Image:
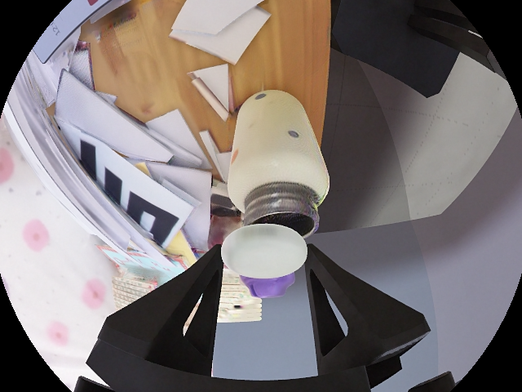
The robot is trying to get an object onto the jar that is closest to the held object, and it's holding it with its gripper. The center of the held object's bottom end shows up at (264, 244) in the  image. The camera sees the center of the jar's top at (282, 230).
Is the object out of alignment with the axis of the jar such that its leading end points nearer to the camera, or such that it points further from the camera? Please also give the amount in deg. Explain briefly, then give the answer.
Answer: If it were straight, the object would be seen about 68° from end-on
It's seen about 59° from end-on
Its tail end leans 68 - 59 = 9° nearer to the camera, so its leading end points further from the camera
Answer: further, 9 degrees

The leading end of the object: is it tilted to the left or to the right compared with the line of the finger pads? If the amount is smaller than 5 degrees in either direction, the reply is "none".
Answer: none

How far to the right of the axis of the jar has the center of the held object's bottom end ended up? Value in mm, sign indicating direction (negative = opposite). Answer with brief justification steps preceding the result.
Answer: Leading end at (264, 244), jar at (282, 230)
Gap along the axis ≈ 9.6 mm
Pushed straight on, it lands at (263, 230)
Its miss has a component of 18.6 px to the left
Scale that way ≈ 1.57 px/mm
Offset = 18.6 / 1.57 = 11.8 mm
Answer: -11.8

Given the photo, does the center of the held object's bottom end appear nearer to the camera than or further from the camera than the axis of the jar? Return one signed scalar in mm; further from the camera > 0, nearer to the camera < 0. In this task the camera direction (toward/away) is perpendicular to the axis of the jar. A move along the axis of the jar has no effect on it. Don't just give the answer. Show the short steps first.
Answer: Leading end at (264, 244), jar at (282, 230)
Gap along the axis ≈ 9.6 mm
Pushed straight on, it lands at (263, 230)
Its miss has a component of 0.8 px nearer to the camera
Scale that way ≈ 0.68 px/mm
Offset = 0.8 / 0.68 = 1.2 mm
Answer: -1.2
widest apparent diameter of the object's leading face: 75 px
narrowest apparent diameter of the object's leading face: 39 px
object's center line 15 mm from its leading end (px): (264, 266)
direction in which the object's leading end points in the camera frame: [0.00, -0.70, 0.72]
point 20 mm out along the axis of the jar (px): (284, 259)
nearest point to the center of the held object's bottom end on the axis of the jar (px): (283, 243)
